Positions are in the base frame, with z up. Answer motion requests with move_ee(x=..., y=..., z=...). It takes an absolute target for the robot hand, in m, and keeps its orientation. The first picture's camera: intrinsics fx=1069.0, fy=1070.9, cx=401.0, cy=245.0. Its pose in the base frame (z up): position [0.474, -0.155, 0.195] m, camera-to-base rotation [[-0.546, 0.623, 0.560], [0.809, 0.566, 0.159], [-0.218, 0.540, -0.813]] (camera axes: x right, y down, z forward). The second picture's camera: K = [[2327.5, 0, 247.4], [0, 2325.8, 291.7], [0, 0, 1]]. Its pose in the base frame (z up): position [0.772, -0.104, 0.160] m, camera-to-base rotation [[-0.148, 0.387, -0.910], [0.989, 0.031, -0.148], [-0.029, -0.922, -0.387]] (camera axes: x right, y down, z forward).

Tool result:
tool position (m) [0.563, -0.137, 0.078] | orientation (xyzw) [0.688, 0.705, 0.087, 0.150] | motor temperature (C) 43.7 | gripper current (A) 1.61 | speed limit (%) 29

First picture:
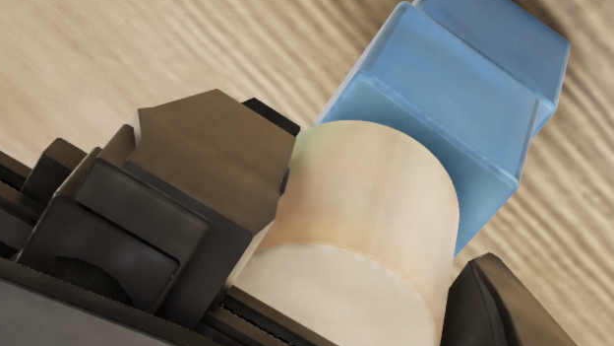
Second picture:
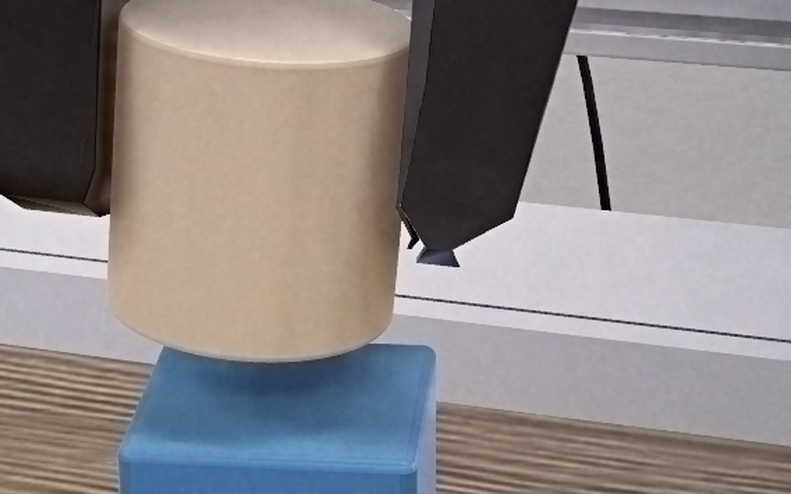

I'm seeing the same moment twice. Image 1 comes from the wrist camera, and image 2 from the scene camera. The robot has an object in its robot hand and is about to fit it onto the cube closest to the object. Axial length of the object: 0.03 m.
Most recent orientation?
[0.688, 0.705, 0.087, 0.150]

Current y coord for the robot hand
-0.137 m
